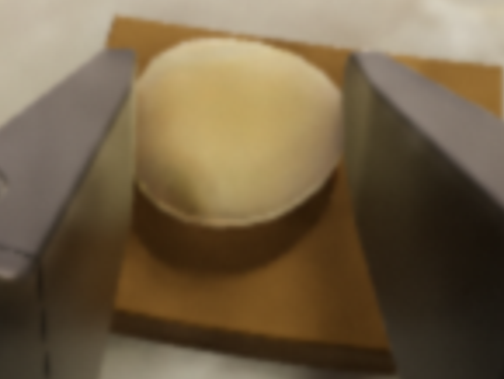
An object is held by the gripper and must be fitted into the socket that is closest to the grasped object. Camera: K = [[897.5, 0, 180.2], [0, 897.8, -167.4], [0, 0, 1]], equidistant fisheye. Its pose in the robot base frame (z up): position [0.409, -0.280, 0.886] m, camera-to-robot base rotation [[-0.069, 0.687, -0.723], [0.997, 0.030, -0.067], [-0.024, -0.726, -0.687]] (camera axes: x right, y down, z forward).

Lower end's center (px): (232, 147)
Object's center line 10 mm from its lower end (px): (238, 98)
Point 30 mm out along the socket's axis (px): (231, 68)
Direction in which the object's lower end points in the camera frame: [-0.03, 0.83, 0.56]
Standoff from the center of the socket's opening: 15 mm

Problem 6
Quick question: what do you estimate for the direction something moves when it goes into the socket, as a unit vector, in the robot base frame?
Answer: [0.00, 0.00, -1.00]

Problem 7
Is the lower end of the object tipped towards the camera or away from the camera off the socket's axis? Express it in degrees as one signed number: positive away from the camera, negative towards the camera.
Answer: -10

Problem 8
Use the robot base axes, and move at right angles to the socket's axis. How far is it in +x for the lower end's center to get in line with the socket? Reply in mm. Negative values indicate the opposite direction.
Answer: -3

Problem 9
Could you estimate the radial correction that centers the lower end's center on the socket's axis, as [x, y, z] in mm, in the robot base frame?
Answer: [-2.6, -0.5, 0.0]

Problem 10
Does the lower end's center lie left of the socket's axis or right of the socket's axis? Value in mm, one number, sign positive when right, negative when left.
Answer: 1

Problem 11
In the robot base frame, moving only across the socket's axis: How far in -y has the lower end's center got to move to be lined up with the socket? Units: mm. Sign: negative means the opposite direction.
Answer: 1

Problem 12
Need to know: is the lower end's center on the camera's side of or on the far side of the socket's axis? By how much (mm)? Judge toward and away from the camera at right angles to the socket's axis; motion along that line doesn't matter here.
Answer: 3 mm to the camera's side

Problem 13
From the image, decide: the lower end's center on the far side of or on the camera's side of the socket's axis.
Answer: Camera's side
